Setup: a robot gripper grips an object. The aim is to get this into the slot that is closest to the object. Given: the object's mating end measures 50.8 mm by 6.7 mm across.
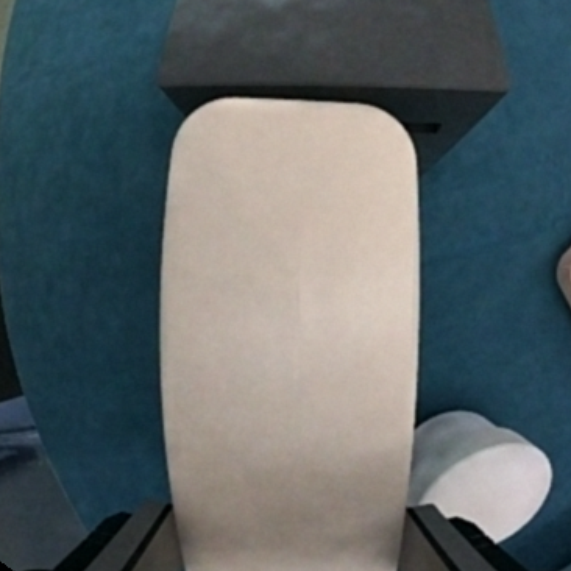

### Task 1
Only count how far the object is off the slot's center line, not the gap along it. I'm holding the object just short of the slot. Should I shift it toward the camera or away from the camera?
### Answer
I should shift it away from the camera.

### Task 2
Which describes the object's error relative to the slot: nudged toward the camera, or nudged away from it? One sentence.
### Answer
It's nudged toward the camera.

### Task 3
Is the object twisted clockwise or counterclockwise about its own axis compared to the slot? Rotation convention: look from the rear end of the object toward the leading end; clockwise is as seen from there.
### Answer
clockwise

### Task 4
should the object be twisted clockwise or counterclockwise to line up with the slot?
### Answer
counterclockwise

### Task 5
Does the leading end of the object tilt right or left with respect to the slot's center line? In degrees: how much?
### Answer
0°

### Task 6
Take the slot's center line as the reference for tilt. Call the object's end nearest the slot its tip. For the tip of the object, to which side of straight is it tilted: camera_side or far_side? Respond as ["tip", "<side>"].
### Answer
["tip", "camera_side"]

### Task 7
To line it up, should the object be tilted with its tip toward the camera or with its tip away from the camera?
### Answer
Tilt it 2° with its tip away from the camera.

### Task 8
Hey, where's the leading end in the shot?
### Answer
[296, 103]

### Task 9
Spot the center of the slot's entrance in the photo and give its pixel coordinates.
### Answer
[346, 126]

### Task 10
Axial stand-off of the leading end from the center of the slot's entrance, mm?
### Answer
2.6 mm

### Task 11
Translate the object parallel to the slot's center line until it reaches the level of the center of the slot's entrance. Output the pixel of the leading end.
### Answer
[297, 92]
